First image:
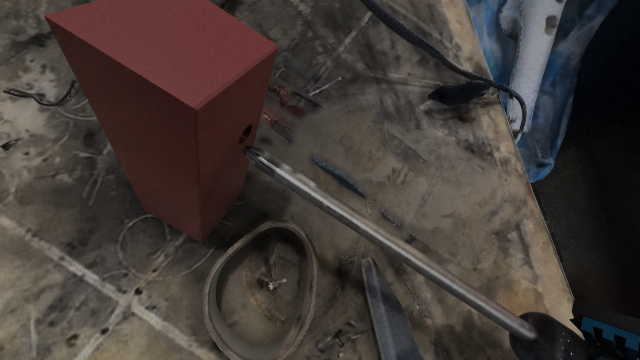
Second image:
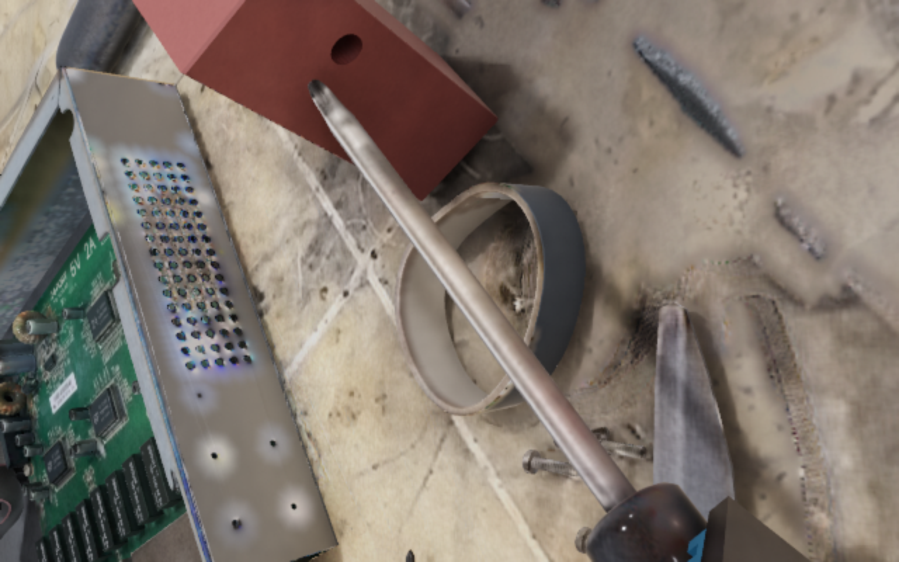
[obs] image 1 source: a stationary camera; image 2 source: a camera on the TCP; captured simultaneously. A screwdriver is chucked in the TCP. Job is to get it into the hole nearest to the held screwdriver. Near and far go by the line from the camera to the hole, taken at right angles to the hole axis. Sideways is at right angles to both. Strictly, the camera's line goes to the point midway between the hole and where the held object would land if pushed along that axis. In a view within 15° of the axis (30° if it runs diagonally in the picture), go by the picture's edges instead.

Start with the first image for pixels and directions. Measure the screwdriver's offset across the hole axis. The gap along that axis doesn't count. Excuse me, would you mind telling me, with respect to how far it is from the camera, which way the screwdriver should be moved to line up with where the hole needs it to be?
Farther from the camera

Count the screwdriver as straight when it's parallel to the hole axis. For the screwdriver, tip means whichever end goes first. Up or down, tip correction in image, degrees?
Down 2°

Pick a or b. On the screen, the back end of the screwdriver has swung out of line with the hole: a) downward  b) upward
a

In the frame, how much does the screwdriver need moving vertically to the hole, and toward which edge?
4 mm, toward the top edge
